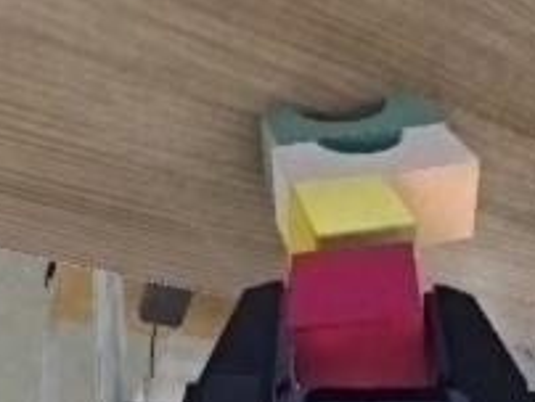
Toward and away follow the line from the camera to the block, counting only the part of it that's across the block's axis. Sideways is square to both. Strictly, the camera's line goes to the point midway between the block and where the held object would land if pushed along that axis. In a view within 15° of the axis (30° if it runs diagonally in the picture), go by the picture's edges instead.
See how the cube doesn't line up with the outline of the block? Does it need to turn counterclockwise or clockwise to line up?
clockwise
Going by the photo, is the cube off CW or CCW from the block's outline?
It's off 10° CCW.
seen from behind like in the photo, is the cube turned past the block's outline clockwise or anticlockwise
anticlockwise
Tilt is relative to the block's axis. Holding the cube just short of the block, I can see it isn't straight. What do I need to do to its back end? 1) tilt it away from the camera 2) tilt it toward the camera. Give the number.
1
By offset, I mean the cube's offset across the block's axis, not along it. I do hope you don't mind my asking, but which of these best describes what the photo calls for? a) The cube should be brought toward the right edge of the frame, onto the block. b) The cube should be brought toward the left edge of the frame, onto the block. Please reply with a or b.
a
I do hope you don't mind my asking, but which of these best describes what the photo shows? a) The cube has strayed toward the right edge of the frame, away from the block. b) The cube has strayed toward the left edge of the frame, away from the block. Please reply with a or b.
b
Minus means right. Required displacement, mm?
-3.7 mm
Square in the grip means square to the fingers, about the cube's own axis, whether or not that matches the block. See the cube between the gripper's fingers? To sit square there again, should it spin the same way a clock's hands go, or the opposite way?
It should spin the same way as a clock's hands, by 9°.
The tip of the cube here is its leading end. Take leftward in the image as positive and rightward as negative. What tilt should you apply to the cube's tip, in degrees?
16°
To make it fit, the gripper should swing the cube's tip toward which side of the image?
Left
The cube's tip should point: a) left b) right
a
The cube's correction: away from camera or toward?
Away from the camera.
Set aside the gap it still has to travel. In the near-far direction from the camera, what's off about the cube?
It's too near the camera.
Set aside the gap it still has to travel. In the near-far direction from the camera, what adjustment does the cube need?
Move it farther from the camera.
